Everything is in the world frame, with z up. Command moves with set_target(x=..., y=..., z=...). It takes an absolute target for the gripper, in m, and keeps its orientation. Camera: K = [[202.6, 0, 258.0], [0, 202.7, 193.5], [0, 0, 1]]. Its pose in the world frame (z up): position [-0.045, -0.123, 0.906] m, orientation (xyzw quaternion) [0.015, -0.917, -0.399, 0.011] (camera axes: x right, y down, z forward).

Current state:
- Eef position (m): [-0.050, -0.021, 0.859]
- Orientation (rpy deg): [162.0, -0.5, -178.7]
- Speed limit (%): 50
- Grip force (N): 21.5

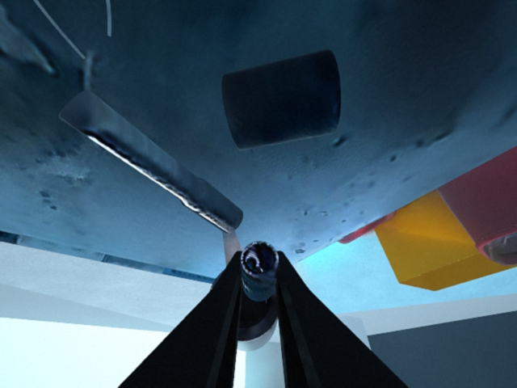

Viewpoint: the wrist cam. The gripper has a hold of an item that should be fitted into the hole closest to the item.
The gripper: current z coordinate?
0.859

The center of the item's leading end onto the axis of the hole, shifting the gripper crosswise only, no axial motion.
set_target(x=-0.042, y=-0.021, z=0.865)
